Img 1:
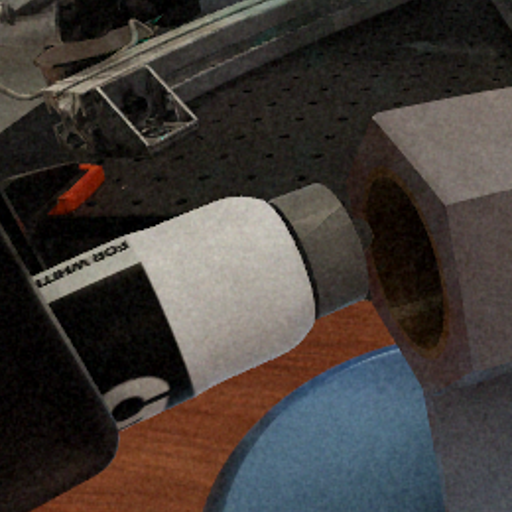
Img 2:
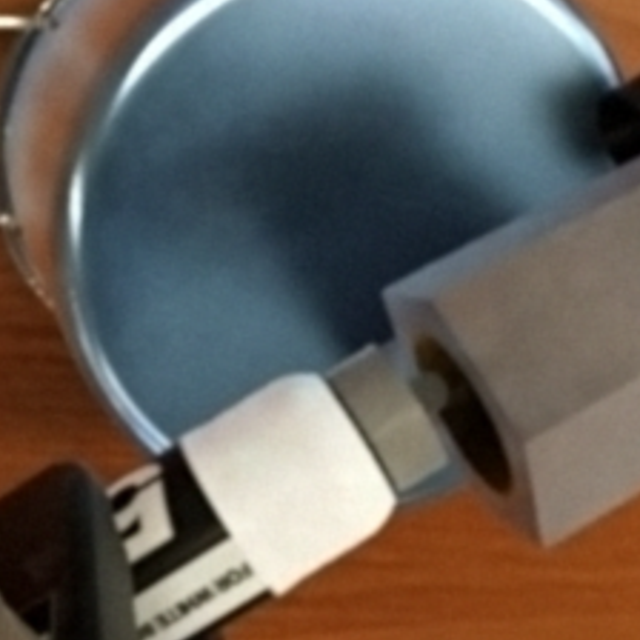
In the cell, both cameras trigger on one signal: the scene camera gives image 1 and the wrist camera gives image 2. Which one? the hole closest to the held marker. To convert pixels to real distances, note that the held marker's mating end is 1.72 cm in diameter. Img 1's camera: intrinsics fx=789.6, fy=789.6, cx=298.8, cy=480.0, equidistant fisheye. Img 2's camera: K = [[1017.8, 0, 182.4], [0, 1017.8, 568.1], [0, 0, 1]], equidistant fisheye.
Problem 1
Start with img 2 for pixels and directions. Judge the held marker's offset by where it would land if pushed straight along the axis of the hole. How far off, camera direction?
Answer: 4.4 mm too close to the camera.

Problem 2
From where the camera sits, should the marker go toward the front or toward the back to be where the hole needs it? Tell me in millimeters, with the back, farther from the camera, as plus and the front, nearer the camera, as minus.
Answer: +4.4 mm

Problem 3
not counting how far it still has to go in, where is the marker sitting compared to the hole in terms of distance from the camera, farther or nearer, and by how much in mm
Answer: nearer, 4.4 mm

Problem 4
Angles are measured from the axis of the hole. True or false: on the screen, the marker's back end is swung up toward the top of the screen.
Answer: False

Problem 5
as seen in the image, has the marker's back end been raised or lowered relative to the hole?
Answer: it's been lowered.

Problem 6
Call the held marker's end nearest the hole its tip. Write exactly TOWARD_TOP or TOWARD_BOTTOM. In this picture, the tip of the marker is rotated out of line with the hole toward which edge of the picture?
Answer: TOWARD_TOP

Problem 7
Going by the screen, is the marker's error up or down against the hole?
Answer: The error is up on the screen.

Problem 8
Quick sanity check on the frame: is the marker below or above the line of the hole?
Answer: Above

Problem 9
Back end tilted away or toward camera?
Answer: away

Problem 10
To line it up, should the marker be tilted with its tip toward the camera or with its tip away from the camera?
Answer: Tilt it 5.6° with its tip away from the camera.

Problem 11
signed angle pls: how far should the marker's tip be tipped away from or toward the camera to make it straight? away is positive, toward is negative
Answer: +5.6°
